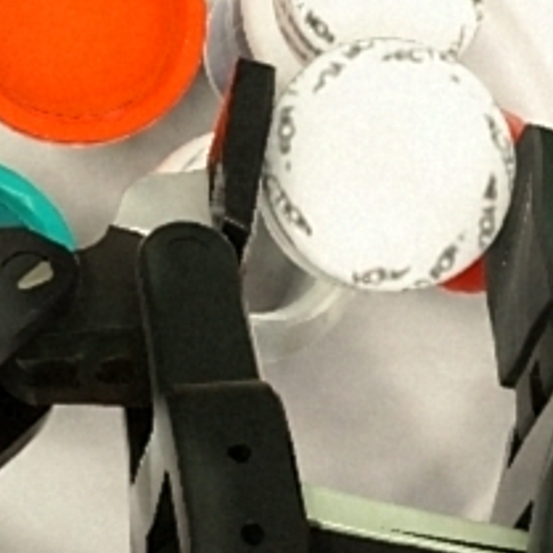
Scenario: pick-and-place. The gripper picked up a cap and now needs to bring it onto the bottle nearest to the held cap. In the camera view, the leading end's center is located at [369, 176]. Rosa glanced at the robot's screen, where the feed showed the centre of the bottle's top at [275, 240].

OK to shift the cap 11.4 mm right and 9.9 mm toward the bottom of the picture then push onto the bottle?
No. That move goes the wrong way. Tilt the cap's back end 6 deg right, pivoting on its leading end. Shift the cap 11.4 mm left and 9.9 mm toward the bottom of the picture. Then slide it straight on.
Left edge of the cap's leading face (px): [254, 174]
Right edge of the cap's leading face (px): [481, 178]
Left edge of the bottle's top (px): [187, 239]
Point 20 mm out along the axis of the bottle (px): [303, 235]
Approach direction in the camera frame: [-0.29, 0.10, 0.95]
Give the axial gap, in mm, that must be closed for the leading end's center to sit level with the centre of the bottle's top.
Unclear when looking along the axis: probably 1 to 23 mm. A look from the side would help.
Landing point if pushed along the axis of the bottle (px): [337, 186]
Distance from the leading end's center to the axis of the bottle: 15.1 mm
